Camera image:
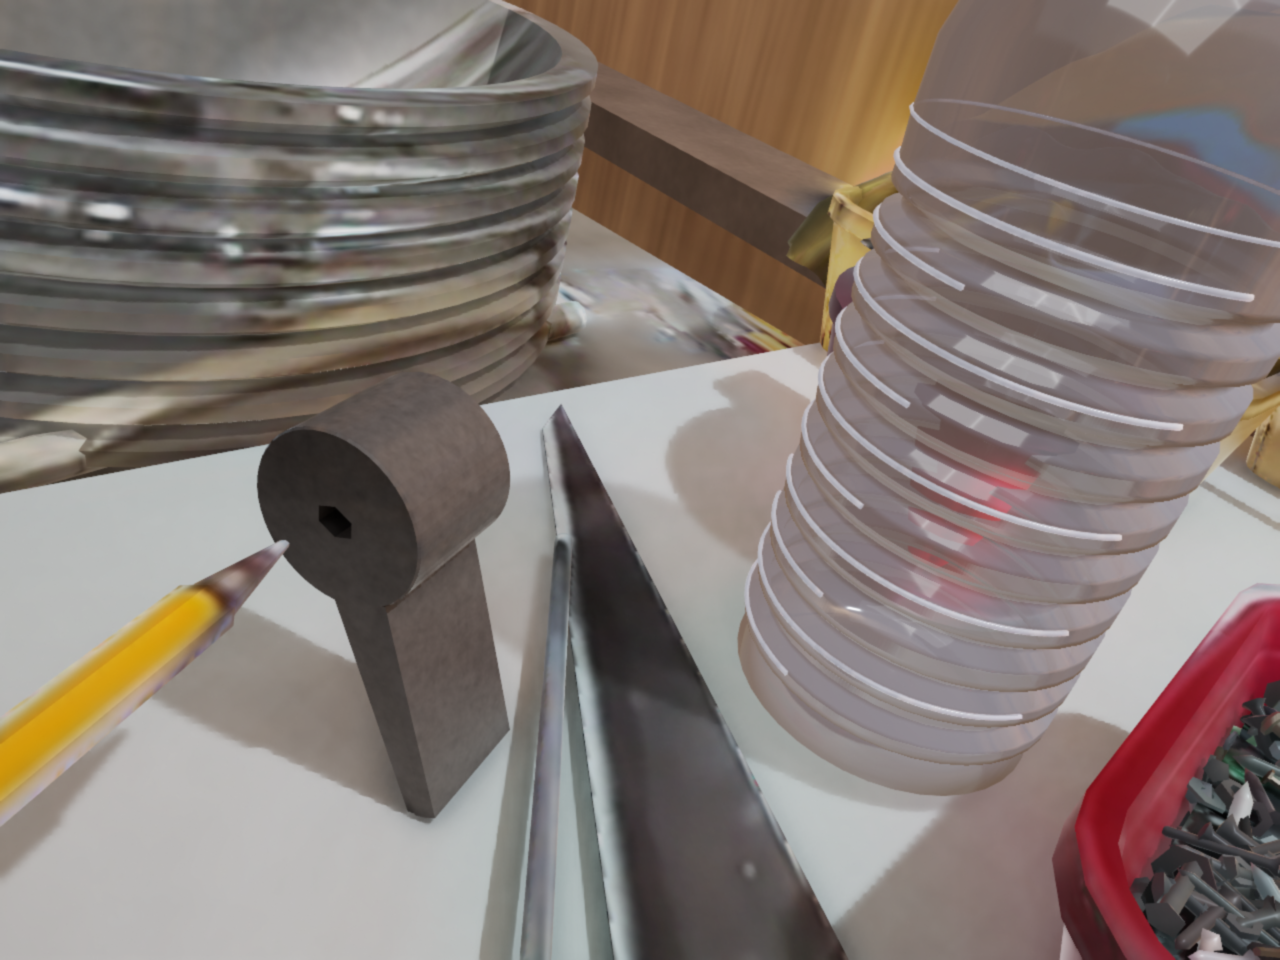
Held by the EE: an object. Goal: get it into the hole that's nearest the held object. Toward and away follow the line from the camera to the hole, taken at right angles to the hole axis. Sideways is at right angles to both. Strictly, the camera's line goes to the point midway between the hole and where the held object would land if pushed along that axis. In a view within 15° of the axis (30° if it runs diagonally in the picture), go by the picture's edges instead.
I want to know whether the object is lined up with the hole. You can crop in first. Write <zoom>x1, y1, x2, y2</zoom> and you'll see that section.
<zoom>110, 390, 410, 690</zoom>
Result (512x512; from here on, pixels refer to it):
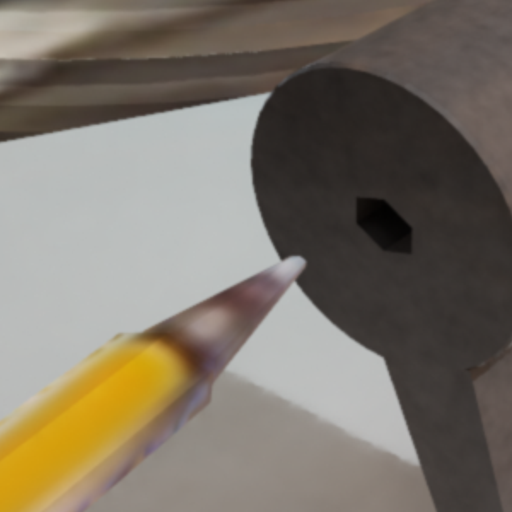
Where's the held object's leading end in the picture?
(298, 261)
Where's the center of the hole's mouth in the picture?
(383, 225)
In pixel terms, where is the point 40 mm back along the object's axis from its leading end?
(53, 456)
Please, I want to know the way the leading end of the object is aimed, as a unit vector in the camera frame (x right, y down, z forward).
[0.20, -0.37, 0.91]
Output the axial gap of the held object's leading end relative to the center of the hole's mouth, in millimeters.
10.7 mm
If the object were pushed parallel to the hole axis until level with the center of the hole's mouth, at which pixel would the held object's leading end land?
(365, 217)
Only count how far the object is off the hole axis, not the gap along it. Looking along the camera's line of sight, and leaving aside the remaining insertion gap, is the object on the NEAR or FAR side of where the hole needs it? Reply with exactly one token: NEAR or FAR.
FAR
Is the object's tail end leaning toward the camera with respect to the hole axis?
Yes
